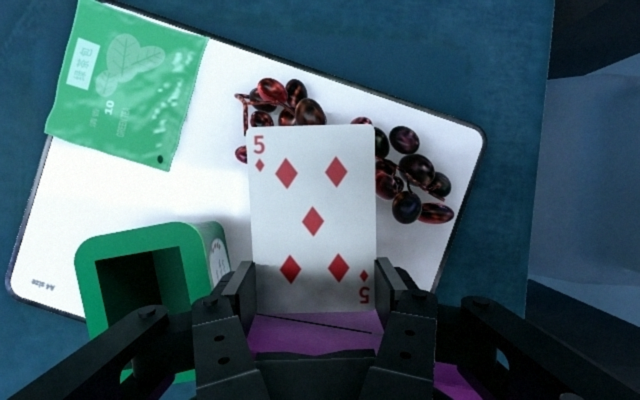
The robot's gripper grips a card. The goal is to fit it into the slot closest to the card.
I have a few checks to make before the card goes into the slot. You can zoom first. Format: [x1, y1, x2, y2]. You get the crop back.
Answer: [130, 50, 460, 380]
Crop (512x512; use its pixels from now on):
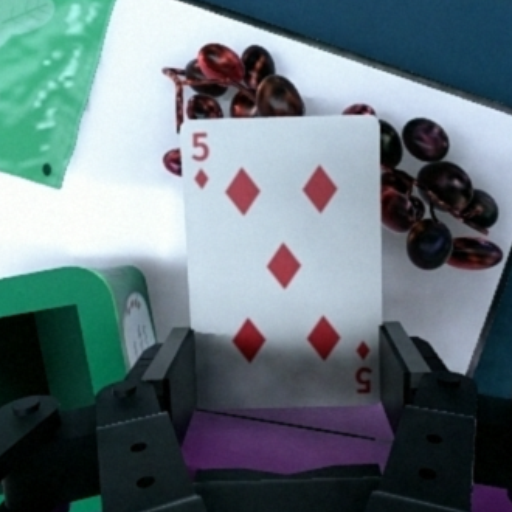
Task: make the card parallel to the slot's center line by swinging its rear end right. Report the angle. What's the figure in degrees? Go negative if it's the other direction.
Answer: 11
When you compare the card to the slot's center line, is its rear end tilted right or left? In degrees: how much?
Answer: Left, 11°
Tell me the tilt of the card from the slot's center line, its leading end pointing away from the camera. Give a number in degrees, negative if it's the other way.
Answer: 4
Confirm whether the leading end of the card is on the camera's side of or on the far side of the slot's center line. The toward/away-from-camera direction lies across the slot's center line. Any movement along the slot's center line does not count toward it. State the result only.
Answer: Camera's side
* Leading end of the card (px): (289, 407)
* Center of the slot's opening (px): (285, 424)
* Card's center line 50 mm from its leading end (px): (283, 241)
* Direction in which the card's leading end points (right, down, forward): [0.03, 0.99, 0.11]
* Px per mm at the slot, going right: 3.2
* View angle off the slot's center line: 66°
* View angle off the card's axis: 64°
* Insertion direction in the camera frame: [-0.17, 0.98, 0.05]
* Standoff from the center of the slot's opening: 8 mm
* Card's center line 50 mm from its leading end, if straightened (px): (317, 242)
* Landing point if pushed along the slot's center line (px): (284, 433)
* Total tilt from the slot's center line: 12°
